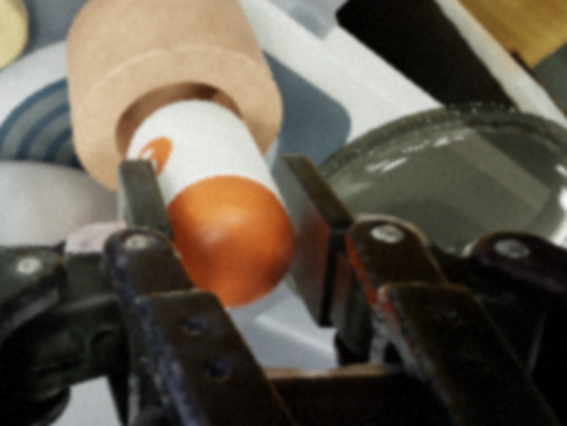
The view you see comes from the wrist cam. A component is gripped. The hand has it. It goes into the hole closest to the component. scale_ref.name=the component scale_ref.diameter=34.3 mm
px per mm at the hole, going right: 3.6
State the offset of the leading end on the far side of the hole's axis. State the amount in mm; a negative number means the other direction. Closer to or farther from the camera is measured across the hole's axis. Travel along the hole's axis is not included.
3.2
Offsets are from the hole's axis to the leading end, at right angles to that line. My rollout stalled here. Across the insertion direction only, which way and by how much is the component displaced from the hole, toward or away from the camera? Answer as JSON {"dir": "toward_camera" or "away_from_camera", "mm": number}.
{"dir": "away_from_camera", "mm": 3.2}
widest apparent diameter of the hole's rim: 129 px
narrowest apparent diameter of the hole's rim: 91 px
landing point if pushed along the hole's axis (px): (184, 139)
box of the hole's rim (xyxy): [114, 82, 241, 176]
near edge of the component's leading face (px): (173, 101)
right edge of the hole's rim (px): (241, 116)
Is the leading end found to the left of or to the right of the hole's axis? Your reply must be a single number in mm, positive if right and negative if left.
1.2
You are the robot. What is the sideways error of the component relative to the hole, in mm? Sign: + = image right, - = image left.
+1.2 mm
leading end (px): (189, 158)
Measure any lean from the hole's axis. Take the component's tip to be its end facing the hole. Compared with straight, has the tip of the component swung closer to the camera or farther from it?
farther
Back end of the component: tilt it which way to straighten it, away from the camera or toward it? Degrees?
Away from the camera, 24°
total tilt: 24°
